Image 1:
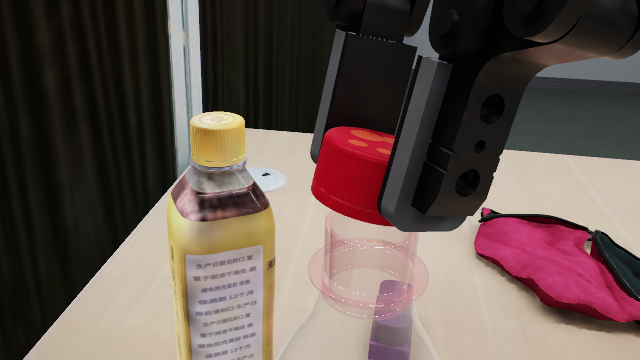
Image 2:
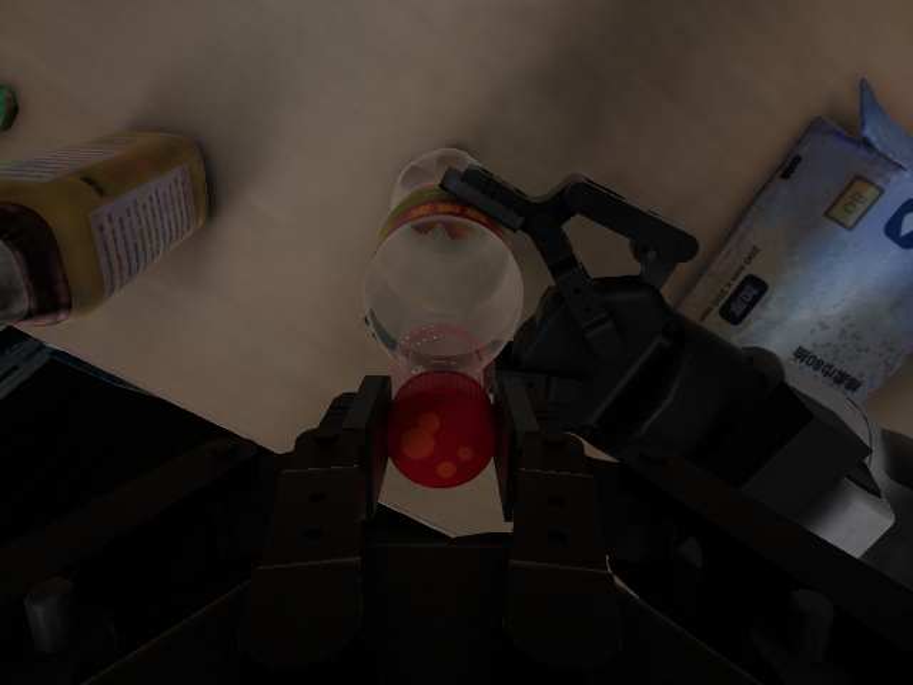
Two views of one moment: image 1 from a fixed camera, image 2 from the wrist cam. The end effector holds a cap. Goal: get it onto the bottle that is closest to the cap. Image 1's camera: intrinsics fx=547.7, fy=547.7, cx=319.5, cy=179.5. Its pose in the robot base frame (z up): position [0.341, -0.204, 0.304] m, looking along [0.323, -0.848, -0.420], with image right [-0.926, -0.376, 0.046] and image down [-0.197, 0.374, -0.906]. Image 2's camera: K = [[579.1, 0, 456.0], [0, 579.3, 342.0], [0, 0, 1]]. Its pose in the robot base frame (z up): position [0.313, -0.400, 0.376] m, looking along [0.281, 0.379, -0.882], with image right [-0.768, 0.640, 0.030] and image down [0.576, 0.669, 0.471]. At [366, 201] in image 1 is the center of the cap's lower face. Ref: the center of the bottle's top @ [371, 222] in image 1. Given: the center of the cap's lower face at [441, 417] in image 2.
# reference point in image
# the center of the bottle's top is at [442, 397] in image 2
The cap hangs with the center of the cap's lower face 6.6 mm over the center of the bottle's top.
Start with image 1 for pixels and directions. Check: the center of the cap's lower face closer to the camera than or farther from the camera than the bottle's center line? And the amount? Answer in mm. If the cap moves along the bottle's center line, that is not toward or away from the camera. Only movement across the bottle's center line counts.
1 mm closer

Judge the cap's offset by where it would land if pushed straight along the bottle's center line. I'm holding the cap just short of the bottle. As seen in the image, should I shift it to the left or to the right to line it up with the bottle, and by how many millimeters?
To the right, 2 mm

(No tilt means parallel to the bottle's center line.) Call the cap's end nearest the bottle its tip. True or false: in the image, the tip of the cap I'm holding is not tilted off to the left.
False

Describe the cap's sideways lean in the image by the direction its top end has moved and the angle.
Right, 10°

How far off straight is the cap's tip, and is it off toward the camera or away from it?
7°, toward the camera
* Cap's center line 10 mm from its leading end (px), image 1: [376, 165]
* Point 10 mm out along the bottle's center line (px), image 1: [375, 188]
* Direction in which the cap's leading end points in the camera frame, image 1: [-0.23, 0.92, 0.31]
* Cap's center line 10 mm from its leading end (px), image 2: [441, 432]
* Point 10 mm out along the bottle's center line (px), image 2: [442, 417]
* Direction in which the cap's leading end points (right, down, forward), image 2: [-0.02, -0.28, 0.96]
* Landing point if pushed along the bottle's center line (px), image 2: [441, 403]
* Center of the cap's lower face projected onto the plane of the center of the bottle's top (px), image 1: [364, 223]

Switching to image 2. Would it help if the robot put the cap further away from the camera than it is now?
No

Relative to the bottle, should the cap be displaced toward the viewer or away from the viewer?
Toward the viewer
